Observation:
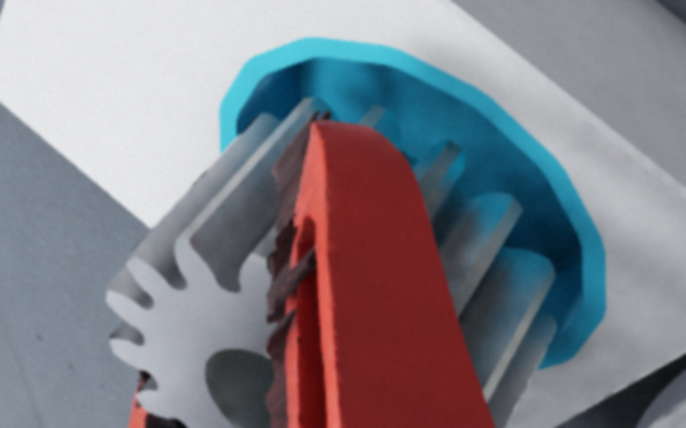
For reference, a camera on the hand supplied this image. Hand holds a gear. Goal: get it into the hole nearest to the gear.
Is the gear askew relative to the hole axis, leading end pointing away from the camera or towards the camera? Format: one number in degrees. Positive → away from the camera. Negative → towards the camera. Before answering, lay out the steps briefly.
If it were straight, the gear would be seen about 54° from end-on
It's seen about 51° from end-on
Its rear end leans 54 - 51 = 3° towards the camera, so its leading end points away from the camera
So: 3
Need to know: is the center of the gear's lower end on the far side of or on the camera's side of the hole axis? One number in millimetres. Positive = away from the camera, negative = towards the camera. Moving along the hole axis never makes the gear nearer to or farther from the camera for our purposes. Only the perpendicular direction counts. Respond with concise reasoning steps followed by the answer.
Leading end at (383, 248), hole at (397, 218)
Gap along the axis ≈ 3.2 mm
Pushed straight in, it lands at (396, 230)
Its miss has a component of 10.0 px away from the camera
Scale that way ≈ 5.16 px/mm
Offset = 10.0 / 5.16 = 1.9 mm
So: 1.9
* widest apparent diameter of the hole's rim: 394 px
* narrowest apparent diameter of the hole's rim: 238 px
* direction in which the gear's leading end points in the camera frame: [0.51, -0.53, 0.68]
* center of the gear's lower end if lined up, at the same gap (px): (384, 236)
